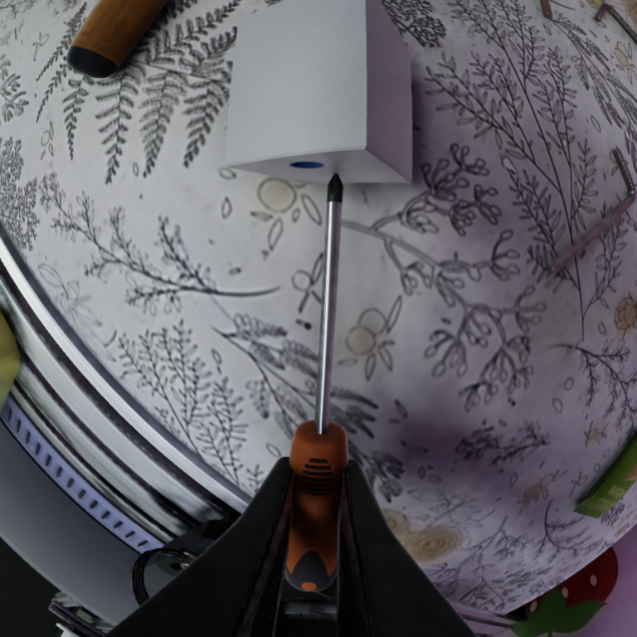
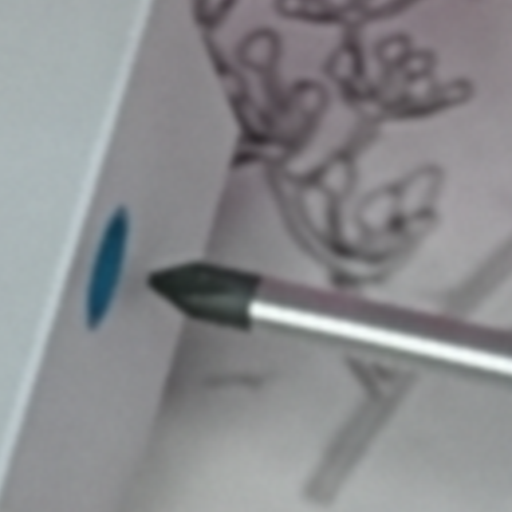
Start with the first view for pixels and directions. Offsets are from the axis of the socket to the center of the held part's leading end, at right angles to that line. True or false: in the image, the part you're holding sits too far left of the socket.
False
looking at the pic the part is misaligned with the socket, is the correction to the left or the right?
to the left
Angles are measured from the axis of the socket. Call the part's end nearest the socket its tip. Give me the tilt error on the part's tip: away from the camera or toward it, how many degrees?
Away from the camera, 3.7°
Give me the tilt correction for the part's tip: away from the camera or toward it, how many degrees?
Toward the camera, 3.7°
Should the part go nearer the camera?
Yes
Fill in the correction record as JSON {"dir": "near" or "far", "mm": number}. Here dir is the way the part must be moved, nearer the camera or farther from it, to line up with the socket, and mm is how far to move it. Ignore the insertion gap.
{"dir": "near", "mm": 9}
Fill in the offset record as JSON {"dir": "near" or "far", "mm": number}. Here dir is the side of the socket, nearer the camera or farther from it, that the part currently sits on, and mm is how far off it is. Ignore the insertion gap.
{"dir": "far", "mm": 9}
